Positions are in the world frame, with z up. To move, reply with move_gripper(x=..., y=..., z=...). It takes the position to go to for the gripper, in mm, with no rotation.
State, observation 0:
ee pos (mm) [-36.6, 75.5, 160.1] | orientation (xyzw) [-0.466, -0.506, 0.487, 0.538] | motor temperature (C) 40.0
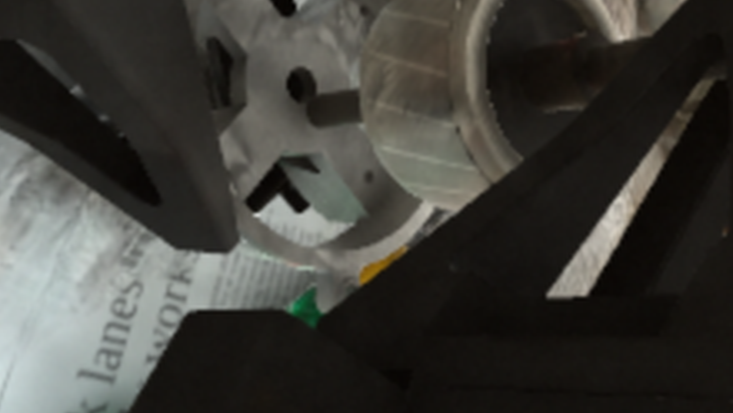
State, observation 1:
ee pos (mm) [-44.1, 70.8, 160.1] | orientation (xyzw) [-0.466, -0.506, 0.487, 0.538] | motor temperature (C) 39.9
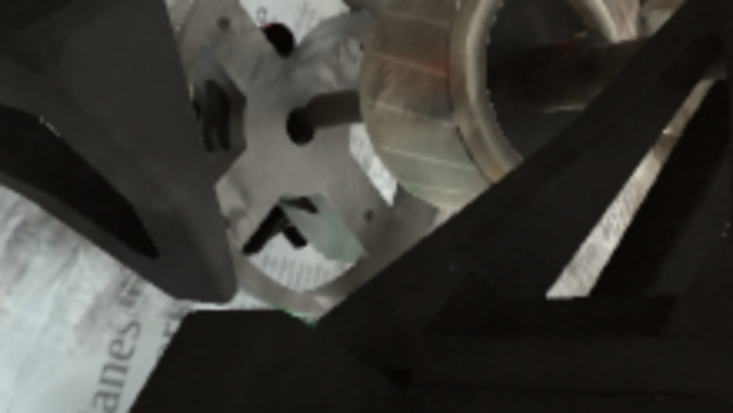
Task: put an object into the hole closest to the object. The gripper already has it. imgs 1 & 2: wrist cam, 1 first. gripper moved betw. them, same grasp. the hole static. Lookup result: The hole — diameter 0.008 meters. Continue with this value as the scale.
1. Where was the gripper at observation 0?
[-36.6, 75.5, 160.1]

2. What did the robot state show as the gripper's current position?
[-44.1, 70.8, 160.1]
